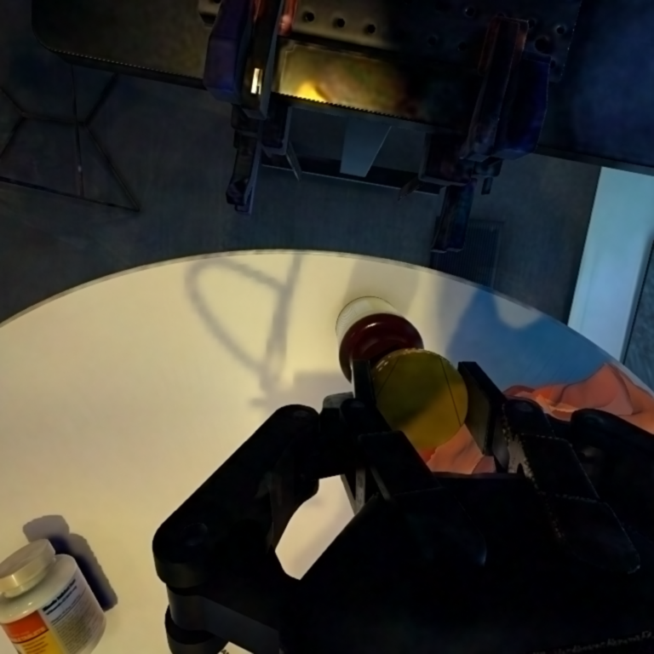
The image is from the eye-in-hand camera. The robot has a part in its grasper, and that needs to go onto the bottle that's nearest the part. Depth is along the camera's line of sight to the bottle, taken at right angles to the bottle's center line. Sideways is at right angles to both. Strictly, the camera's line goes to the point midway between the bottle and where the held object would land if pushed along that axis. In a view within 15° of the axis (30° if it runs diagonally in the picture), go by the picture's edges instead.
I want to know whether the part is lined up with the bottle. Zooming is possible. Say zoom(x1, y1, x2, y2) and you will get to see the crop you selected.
zoom(310, 310, 460, 460)
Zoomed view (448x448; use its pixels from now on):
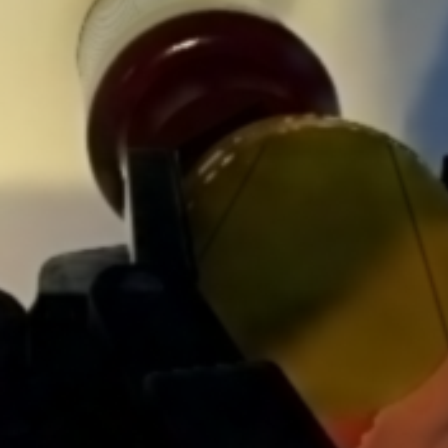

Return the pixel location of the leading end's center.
(300,250)

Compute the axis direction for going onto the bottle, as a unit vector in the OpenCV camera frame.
[0.00, -0.21, 0.98]

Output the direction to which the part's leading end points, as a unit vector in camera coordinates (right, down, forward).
[0.01, -0.04, 1.00]

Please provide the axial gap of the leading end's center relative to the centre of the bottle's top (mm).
29.2 mm

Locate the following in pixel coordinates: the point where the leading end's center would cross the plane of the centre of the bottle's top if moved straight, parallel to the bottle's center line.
(264,184)

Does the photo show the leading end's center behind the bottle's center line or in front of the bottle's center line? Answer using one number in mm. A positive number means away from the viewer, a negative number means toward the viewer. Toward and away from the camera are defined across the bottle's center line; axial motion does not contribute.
2.7

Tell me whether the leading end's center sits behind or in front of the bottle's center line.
Behind

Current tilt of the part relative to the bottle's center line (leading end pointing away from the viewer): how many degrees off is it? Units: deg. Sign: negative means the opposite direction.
9

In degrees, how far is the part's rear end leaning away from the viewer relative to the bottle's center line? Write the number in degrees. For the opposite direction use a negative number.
-9
